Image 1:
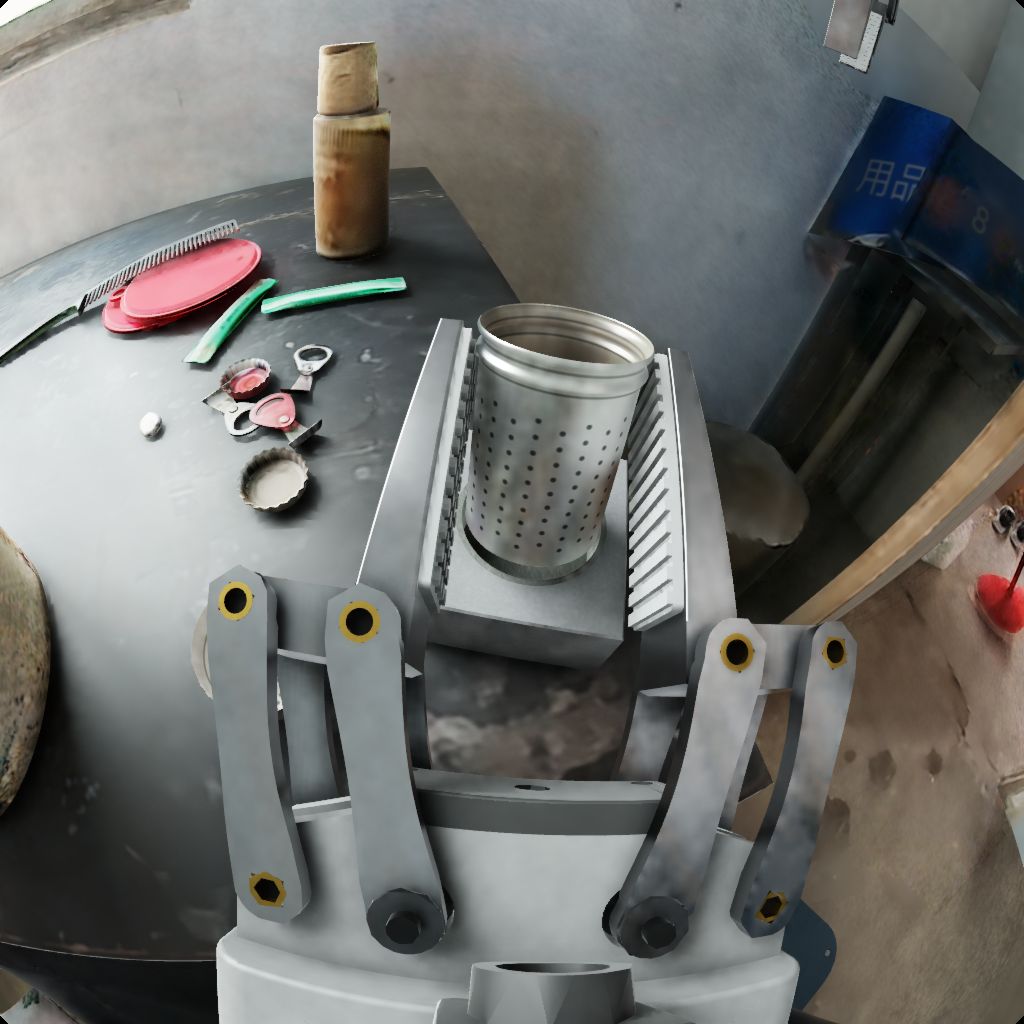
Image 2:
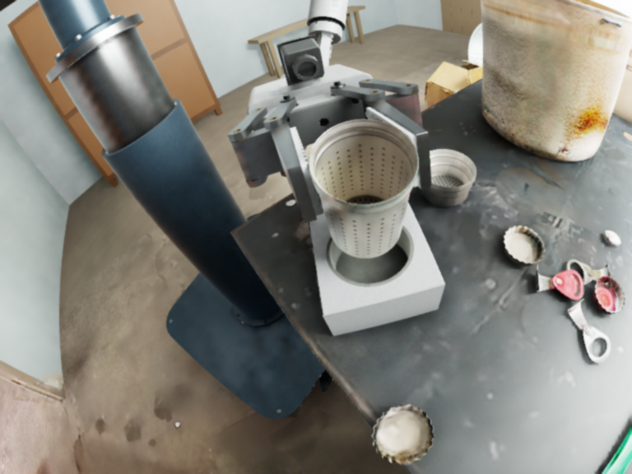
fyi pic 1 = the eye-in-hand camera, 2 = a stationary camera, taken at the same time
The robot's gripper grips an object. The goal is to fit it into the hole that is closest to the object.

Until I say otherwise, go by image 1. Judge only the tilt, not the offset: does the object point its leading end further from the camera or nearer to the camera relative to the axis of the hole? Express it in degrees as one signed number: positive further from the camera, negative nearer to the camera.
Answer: -15
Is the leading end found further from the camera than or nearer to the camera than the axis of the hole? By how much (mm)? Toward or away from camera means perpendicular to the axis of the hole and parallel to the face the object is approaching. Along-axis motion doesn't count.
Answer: 7.7 mm nearer
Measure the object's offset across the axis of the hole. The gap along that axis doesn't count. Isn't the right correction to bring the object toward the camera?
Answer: No
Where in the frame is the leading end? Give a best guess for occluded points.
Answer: (531, 522)
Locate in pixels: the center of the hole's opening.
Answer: (532, 516)
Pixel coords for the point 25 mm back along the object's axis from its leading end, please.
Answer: (546, 443)
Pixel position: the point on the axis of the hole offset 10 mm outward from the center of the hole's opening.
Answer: (537, 496)
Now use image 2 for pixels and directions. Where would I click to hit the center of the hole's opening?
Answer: (369, 247)
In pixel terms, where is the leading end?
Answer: (365, 225)
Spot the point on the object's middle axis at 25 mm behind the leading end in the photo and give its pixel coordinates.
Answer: (364, 200)
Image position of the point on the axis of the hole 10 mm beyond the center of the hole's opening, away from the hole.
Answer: (367, 235)
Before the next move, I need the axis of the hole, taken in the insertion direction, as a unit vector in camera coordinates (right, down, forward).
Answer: [0.23, 0.61, 0.75]
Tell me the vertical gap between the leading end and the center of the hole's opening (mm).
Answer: 8.3
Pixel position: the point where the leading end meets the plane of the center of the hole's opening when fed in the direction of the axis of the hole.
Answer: (367, 236)
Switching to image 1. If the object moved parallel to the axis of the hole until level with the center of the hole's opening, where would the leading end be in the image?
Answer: (527, 538)
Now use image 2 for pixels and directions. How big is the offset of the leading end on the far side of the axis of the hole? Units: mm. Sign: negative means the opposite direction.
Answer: 7.7
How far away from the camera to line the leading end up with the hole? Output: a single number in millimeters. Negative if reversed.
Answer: -7.7
